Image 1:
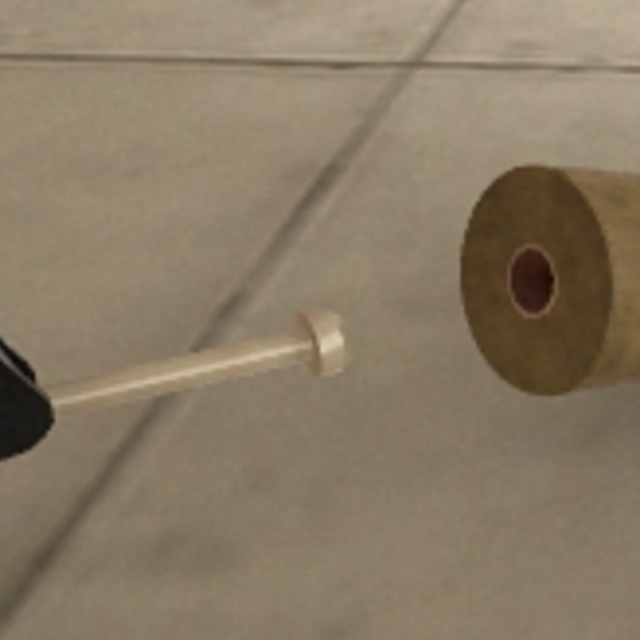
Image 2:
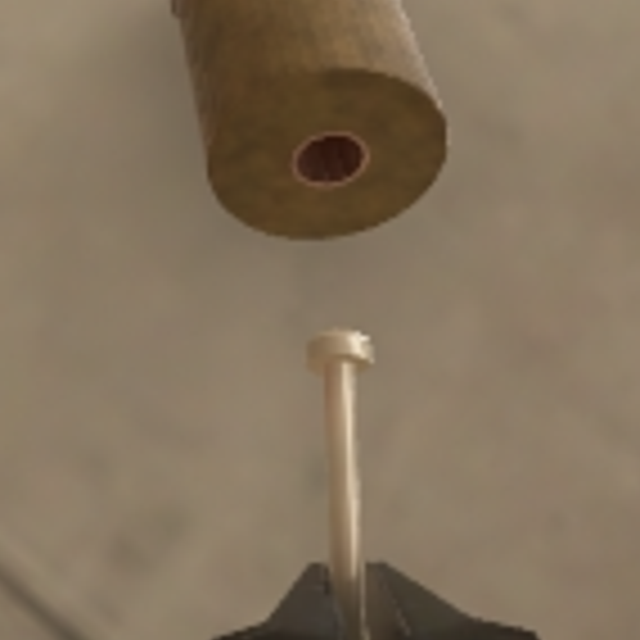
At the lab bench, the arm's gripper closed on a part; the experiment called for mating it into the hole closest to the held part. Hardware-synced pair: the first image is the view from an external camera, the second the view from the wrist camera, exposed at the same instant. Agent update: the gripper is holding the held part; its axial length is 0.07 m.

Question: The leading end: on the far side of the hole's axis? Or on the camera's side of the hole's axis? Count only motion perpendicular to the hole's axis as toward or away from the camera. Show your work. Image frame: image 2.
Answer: Image 2: leading end at (337, 339), hole at (330, 160)
Image 1: leading end at (340, 337), hole at (531, 281)
Let g be the gap along the axis, d the offset away from image 2's camera, and s the offset to the right in image 2
s ≈ -4.6 mm
In image 2 it looks 21.3 mm out along the axis: 0.71 g + 0.7 d + 0.02 s = 21.3
In image 1 it looks 5.8 mm across the axis (down is positive): 0.97 d + 0.25 s = 5.8
Solving: g = 23.1 mm, d = 7.2 mm
Answer: Far side

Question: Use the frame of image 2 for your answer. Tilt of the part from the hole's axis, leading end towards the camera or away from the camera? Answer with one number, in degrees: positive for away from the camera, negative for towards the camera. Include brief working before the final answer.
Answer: If it were straight, the part would be seen about 54° from end-on
It's seen about 67° from end-on
Its tail end leans 67 - 54 = 13° away from the camera, so its leading end points towards the camera
Answer: -13

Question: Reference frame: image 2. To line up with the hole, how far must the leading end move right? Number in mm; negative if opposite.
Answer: 4.6

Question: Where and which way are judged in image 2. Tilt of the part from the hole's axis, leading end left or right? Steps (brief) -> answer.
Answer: Leading end at (337, 339)
30 mm back along its center line: (346, 582)
If it were straight, that would be at (386, 559)
The difference has a component of 46.2 px left
At about 8.87 px/mm, that's 46.2 / 8.87 = 5.2 mm
Its tail end leans asin(5.2 / 30) = 10° that way, so its leading end points right
Answer: Right
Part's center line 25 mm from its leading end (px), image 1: (83, 394)
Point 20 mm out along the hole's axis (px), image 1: (390, 286)
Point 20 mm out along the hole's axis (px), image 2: (361, 276)
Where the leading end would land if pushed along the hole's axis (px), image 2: (304, 204)
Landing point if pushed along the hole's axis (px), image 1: (504, 324)

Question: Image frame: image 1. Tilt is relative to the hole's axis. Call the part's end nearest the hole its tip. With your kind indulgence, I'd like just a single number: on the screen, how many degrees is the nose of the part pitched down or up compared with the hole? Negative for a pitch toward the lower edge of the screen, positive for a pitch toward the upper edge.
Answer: +9°

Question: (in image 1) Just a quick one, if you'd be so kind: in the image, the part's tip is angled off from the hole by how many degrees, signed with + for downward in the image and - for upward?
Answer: -9°

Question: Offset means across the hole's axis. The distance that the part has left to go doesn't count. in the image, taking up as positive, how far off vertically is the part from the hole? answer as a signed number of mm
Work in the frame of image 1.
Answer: -5.7 mm

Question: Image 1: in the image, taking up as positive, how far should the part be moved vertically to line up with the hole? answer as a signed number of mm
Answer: +5.7 mm
